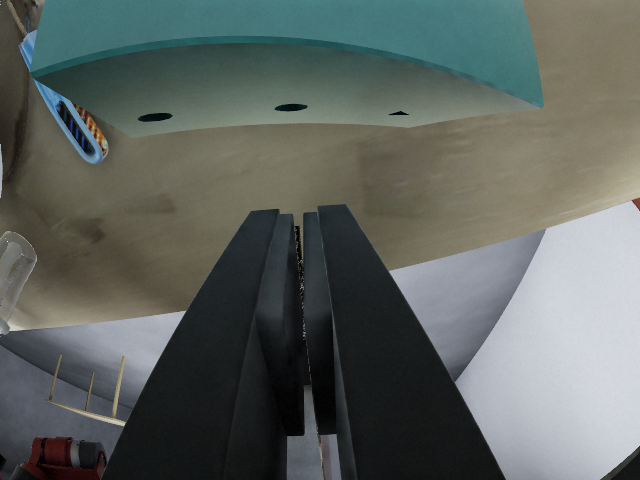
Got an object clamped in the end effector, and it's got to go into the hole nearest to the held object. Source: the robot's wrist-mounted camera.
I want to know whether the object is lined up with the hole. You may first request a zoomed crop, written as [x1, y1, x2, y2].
[170, 20, 460, 310]
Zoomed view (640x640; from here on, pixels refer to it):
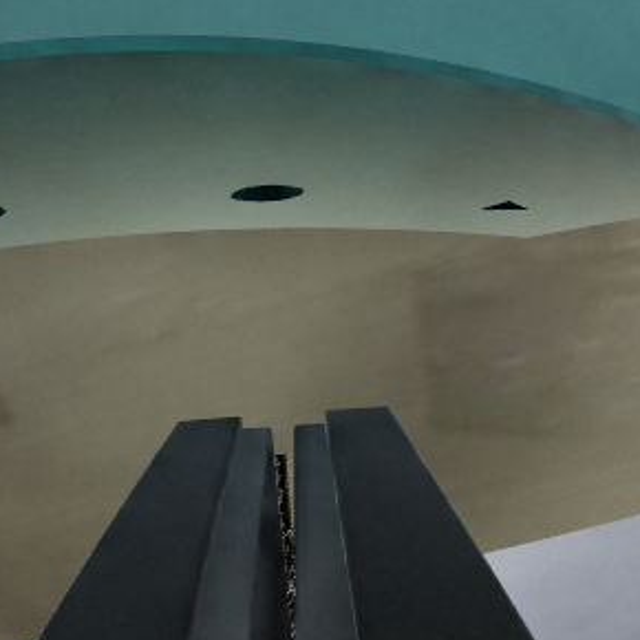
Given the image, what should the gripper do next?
Tilt the object's rear end 5° toward the viewer, pivoting on its leading end. Then push it straight in.
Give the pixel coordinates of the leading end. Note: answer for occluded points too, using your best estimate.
(280, 453)
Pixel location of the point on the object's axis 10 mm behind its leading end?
(288, 543)
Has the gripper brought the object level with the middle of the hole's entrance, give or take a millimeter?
No
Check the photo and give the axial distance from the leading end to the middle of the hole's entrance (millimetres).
26.3 mm
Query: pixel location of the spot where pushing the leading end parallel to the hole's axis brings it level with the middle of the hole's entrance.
(263, 194)
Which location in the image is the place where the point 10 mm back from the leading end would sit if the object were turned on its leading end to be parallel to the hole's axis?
(288, 546)
